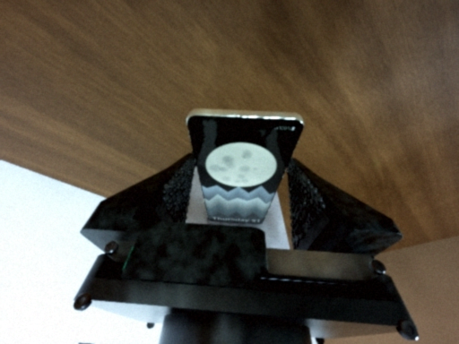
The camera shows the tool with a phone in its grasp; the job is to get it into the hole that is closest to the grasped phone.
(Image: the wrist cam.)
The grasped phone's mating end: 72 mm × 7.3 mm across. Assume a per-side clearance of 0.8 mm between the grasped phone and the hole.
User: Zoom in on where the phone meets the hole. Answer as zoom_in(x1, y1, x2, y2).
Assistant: zoom_in(130, 40, 350, 260)
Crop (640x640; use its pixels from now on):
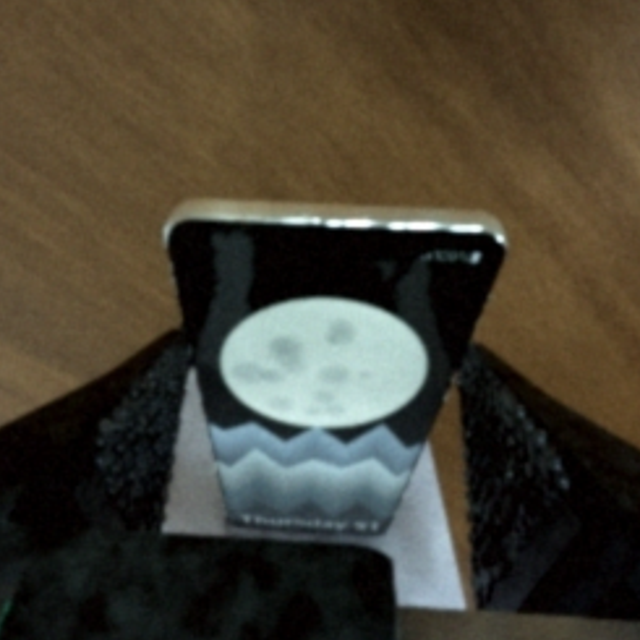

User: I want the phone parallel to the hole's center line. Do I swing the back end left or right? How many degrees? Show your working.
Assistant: Leading end at (307, 525)
50 mm back along its center line: (312, 475)
If it were straight, that would be at (314, 462)
The difference has a component of 0.7 px left
At about 2.63 px/mm, that's 0.7 / 2.63 = 0.3 mm
Its back end leans asin(0.3 / 50) = 0° that way
=> 0°

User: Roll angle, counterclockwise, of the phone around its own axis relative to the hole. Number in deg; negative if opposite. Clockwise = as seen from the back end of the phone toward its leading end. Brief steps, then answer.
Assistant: Across its leading end, its midline runs from (235, 521) to (378, 529)
Matched to the hole, that would run from (235, 525) to (378, 525)
So it's rolled about 3° clockwise
=> -3

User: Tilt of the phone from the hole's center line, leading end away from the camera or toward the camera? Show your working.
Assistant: Leading end at (307, 525)
50 mm back along its center line: (312, 475)
If it were straight, that would be at (314, 462)
The difference has a component of 11.8 px toward the camera
At about 2.21 px/mm, that's 11.8 / 2.21 = 5.3 mm
Its back end leans asin(5.3 / 50) = 6° that way, so its leading end points away from the camera
=> away

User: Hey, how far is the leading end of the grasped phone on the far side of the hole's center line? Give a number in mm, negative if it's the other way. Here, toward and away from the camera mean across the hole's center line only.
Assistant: -0.1
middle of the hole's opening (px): (303, 525)
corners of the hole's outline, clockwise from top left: (223, 515), (382, 517), (385, 535), (221, 533)
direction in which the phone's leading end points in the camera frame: [-0.01, 0.60, 0.80]
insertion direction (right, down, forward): [-0.03, 0.68, 0.73]
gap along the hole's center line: 0.6 mm
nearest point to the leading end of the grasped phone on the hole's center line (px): (303, 524)
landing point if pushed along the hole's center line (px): (307, 526)
